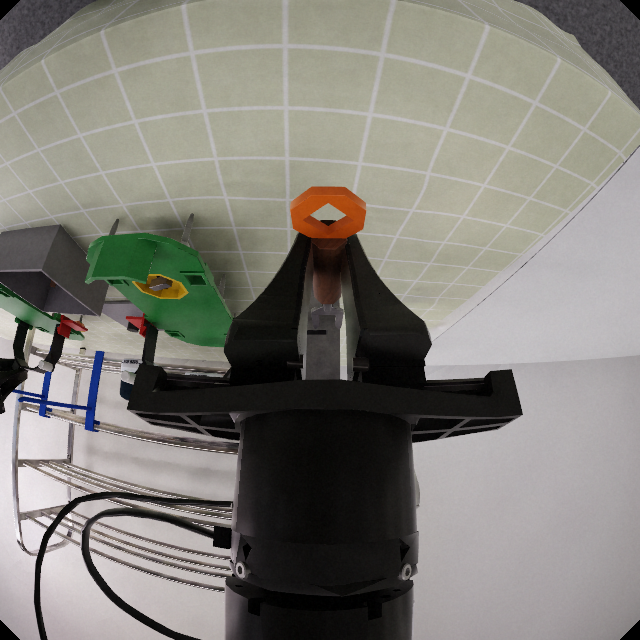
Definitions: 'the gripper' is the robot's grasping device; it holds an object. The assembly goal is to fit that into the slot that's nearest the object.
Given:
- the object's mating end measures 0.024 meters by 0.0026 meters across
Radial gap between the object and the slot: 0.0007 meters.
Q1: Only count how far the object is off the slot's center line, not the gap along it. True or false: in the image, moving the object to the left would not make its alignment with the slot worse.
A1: True

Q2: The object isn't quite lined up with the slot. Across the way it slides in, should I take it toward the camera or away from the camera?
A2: toward

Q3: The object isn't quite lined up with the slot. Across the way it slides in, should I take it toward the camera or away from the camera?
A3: toward

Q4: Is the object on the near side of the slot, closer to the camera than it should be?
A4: No
